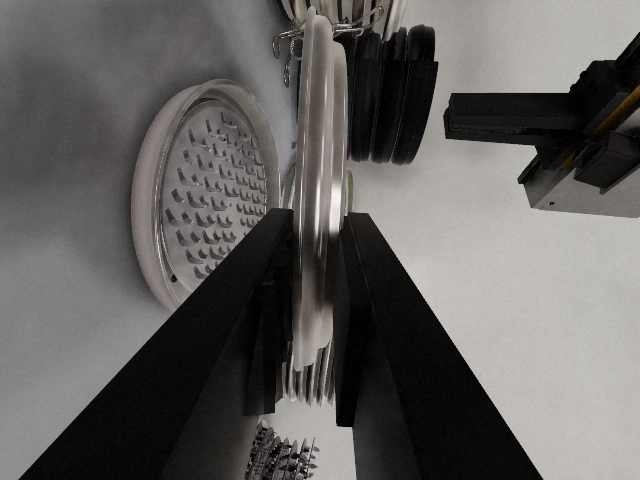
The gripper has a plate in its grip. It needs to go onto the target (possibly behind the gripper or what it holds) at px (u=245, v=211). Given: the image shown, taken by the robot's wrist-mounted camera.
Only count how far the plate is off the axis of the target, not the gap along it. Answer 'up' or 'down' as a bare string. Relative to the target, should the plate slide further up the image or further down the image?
down
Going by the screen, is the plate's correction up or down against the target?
The correction is down on the screen.
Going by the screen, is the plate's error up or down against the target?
The error is up on the screen.
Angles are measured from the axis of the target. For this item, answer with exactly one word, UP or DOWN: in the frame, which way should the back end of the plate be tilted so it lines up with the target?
DOWN
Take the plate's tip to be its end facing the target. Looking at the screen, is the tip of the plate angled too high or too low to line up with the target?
Too low
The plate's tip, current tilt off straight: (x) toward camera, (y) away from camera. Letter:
x
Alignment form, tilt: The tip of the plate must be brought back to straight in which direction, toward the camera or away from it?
The tip must be brought back 11° away from the camera.
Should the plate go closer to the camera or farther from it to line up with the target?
Farther
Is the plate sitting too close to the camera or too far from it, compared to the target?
Too close
